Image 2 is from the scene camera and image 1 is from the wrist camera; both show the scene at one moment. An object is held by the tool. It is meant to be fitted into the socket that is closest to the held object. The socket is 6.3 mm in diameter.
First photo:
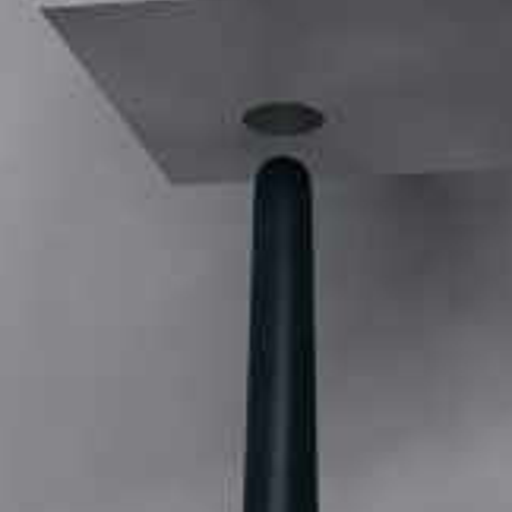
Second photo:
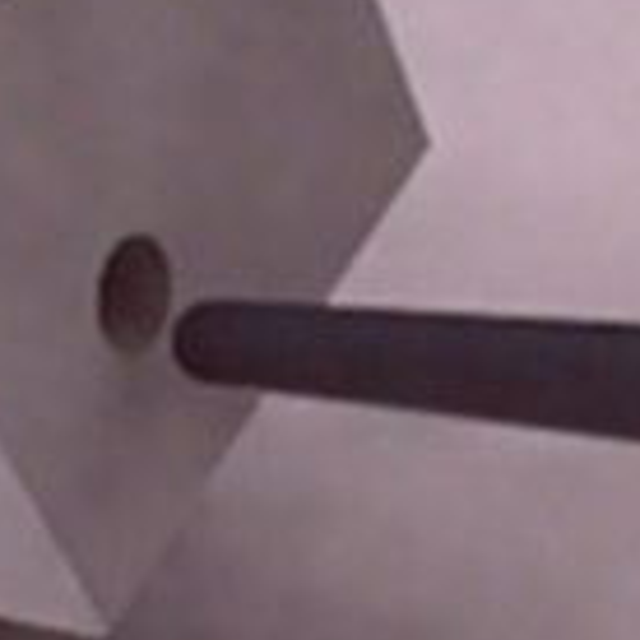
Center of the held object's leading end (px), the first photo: (283, 159)
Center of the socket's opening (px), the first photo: (283, 120)
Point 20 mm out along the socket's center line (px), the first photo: (283, 380)
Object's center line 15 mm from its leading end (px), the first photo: (282, 347)
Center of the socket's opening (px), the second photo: (134, 294)
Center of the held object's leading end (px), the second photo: (181, 338)
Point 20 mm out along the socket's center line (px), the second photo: (477, 337)
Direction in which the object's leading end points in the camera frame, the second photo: [-0.84, -0.07, 0.54]
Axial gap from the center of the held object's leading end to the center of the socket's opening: 2 mm
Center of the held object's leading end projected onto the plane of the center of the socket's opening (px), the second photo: (147, 334)
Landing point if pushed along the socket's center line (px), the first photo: (283, 132)

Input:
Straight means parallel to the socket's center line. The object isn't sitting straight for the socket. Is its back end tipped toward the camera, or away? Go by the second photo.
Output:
Toward

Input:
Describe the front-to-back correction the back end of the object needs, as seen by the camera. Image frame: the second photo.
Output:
Leaning away from the camera

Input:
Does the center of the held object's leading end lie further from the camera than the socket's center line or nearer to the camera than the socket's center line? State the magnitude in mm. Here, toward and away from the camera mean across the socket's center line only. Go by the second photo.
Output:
2 mm further

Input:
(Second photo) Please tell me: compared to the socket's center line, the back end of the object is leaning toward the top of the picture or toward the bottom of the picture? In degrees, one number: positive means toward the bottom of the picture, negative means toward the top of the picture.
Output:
-1.7

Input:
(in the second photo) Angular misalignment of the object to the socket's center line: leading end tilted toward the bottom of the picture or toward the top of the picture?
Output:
Down
